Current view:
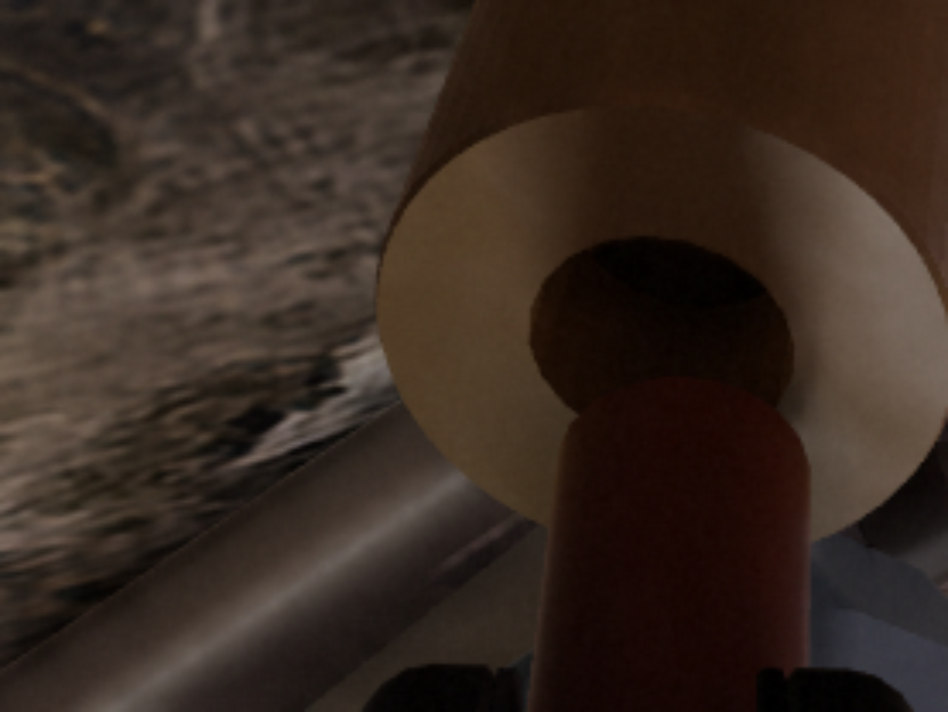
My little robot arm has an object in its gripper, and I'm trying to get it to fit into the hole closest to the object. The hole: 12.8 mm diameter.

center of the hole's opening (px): (660, 344)
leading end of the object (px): (684, 454)
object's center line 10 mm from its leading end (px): (673, 617)
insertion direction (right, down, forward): [0.15, -0.46, 0.87]
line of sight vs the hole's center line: 42°
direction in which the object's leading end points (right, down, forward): [0.05, -0.48, 0.88]
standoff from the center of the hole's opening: 3 mm
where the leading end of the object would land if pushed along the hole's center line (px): (692, 416)
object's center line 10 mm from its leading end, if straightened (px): (652, 613)

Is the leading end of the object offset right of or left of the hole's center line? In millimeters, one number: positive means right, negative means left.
2

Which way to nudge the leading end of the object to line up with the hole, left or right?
left

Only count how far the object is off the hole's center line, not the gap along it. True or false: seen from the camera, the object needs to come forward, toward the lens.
True

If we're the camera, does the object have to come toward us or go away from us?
toward us

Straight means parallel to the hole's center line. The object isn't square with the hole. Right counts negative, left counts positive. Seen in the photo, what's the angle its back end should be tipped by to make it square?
6°
